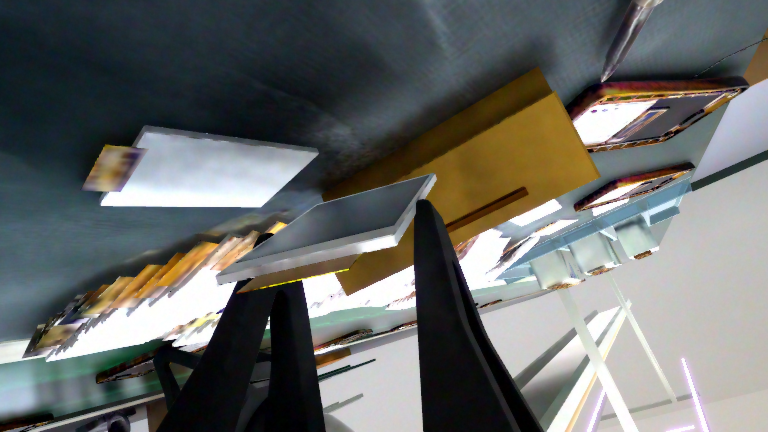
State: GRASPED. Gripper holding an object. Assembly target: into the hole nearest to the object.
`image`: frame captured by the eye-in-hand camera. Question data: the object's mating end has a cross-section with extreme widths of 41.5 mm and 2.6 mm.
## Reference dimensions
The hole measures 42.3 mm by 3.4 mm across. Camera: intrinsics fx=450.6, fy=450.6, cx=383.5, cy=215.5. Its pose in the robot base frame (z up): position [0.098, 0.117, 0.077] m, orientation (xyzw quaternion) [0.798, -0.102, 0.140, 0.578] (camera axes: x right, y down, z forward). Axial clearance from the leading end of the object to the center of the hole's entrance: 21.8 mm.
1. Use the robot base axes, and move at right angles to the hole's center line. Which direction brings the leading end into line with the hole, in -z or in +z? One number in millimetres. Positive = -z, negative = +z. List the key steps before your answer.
Move right ≈ 28.1 mm, along [0.84, 0.26, 0.47]
Move down in the image ≈ 11.1 mm, along [-0.29, -0.52, 0.80]
z: 28.1 × 0.47 + 11.1 × 0.8 = 22.1 mm
Answer: -22.1
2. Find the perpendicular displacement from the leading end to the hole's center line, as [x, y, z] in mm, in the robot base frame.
[20.3, 1.6, 22.3]
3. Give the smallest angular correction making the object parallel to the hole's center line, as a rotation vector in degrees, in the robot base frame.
[-5, -4, 2]
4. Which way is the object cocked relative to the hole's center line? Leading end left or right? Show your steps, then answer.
Leading end at [374, 192]
50 mm back along its center line: [317, 249]
If it were straight, that would be at [298, 230]
The difference has a component of 18.0 px right
At about 4.18 px/mm, that's 18.0 / 4.18 = 4.3 mm
Its tail end leans asin(4.3 / 50) = 5° that way, so its leading end points left
Answer: Left
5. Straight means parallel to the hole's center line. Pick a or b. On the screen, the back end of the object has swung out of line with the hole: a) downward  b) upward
a
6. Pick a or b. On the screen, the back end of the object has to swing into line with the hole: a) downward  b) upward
b
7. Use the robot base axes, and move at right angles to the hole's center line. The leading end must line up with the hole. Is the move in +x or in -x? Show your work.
Move right ≈ 28.1 mm, along [0.84, 0.26, 0.47]
Move down in the image ≈ 11.1 mm, along [-0.29, -0.52, 0.80]
x: 28.1 × 0.84 + 11.1 × -0.29 = 20.4 mm
Answer: +x
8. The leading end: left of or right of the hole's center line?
Left
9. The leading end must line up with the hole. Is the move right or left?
Right
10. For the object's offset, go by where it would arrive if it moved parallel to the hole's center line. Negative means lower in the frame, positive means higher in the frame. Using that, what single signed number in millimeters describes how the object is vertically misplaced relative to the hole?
+11.1 mm
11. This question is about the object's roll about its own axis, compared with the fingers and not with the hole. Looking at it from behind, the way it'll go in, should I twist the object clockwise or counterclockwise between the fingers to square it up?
clockwise
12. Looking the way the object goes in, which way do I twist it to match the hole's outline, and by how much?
Counterclockwise, 14°
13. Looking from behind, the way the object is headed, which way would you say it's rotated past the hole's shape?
Clockwise.
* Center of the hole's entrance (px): [470, 217]
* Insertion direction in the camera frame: [0.31, -0.21, 0.93]
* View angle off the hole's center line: 15 degrees
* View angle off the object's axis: 20 degrees
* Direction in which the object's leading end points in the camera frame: [0.22, -0.30, 0.93]
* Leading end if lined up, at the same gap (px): [461, 233]
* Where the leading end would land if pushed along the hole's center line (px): [394, 182]
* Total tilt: 7 degrees
